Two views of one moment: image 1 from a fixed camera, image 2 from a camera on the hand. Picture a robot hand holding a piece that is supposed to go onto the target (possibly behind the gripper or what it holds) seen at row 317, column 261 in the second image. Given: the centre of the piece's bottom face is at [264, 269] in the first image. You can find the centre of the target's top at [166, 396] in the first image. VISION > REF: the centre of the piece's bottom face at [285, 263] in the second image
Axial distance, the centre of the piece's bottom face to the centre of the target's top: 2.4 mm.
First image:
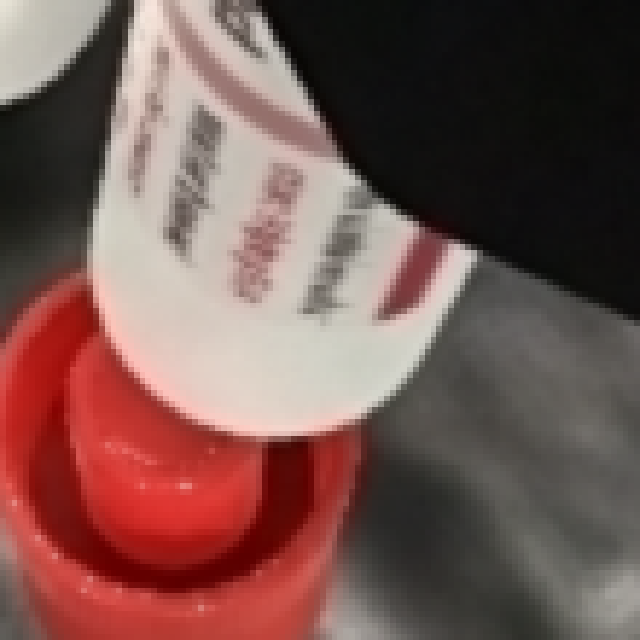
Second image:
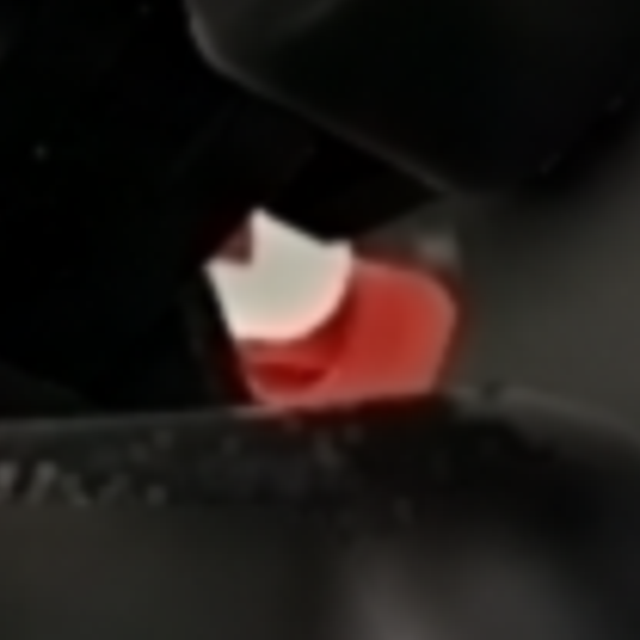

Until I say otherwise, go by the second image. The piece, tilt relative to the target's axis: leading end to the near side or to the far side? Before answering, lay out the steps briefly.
Leading end at [285, 263]
10 mm back along its center line: [233, 254]
If it were straight, that would be at [225, 249]
The difference has a component of 7.8 px to the near side
At about 7.24 px/mm, that's 7.8 / 7.24 = 1.1 mm
Its tail end leans asin(1.1 / 10) = 6° that way, so its leading end points to the far side
Answer: Far side

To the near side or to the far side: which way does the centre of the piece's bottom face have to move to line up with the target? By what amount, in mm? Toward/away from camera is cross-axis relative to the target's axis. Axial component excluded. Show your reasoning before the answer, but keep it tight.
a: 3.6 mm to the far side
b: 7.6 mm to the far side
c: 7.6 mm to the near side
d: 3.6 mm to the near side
The second image: leading end at [285, 263], target at [261, 317]
The first image: leading end at [264, 269], target at [166, 396]
Let g be the gap along the axis, d the offset away from the second image's camera, and s the offset downward in the second image
s ≈ -6.4 mm
In the second image it looks -1.4 mm out along the axis: 0.64 g + 0.77 d + 0.02 s = -1.4
In the first image it looks 5.0 mm across the axis (right is positive): -0.97 d - 0.24 s = 5.0
Solving: g = 2.3 mm, d = -3.6 mm
Answer: a
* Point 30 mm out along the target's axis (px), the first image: [152, 162]
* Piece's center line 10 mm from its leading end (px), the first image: [288, 203]
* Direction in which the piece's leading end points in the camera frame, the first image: [-0.01, 0.43, 0.90]
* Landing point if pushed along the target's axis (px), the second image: [299, 266]
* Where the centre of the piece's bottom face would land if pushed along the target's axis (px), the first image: [264, 286]

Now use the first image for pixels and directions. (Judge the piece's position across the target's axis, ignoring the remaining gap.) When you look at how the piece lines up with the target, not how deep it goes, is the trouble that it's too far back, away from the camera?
Yes
